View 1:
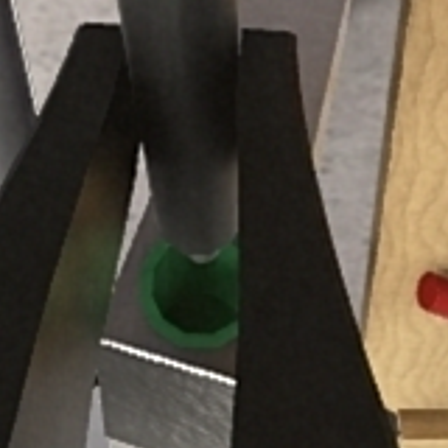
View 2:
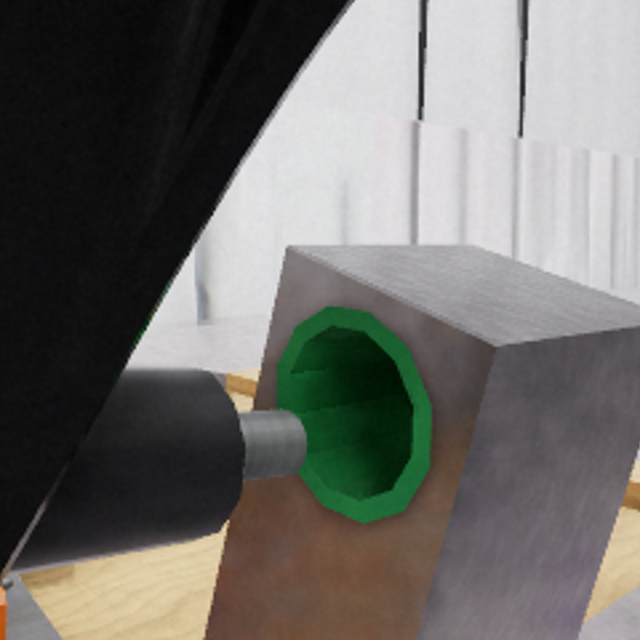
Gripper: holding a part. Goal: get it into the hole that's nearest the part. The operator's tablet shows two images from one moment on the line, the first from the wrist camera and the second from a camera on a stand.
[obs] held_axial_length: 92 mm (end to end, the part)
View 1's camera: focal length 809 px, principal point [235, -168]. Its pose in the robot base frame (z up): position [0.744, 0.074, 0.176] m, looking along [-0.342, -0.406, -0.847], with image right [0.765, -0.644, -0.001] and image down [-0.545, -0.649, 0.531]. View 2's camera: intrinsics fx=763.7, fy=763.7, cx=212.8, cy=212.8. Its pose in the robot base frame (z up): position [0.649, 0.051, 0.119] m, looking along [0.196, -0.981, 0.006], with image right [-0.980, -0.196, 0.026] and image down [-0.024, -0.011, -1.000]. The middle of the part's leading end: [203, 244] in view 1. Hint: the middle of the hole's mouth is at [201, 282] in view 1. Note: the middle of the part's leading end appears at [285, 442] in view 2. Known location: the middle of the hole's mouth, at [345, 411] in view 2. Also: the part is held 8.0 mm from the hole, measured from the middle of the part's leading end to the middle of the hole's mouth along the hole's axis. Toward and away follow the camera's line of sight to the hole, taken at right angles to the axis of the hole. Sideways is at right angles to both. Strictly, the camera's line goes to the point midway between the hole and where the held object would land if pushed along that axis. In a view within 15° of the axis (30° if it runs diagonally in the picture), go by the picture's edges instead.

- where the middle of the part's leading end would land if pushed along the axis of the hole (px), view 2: [343, 429]
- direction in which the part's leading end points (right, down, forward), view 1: [0.02, 0.79, 0.62]
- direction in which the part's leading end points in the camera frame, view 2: [0.76, 0.13, 0.64]
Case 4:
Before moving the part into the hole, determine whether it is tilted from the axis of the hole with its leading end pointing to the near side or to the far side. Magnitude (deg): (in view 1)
far side, 6°
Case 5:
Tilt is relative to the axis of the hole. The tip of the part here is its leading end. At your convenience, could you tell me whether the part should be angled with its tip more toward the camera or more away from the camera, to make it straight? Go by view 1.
Toward
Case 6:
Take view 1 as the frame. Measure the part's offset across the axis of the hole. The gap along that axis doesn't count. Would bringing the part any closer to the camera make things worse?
No
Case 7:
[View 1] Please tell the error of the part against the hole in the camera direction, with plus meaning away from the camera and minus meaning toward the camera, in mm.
+1.9 mm
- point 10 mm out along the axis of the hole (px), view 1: [201, 248]
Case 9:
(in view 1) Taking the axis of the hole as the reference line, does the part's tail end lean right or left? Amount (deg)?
left, 3°
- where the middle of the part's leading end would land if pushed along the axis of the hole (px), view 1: [202, 271]
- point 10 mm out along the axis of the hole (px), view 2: [271, 425]
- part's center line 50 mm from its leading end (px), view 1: [185, 63]
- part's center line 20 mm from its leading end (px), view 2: [107, 457]
